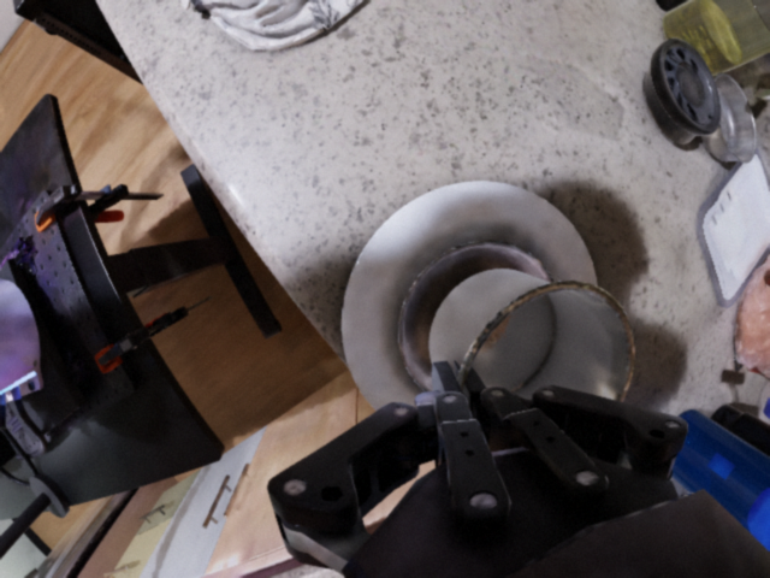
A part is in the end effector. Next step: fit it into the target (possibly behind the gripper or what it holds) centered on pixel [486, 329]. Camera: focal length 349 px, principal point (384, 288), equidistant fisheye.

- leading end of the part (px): (495, 337)
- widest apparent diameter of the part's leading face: 136 px
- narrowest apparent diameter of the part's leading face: 118 px
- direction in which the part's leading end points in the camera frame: [-0.07, -0.18, 0.98]
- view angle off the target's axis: 26°
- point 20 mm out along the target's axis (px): (495, 338)
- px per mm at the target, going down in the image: 1.3
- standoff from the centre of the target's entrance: 32.0 mm
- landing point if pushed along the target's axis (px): (480, 324)
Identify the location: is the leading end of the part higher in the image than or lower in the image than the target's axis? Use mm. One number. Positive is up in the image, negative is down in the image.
+4.4
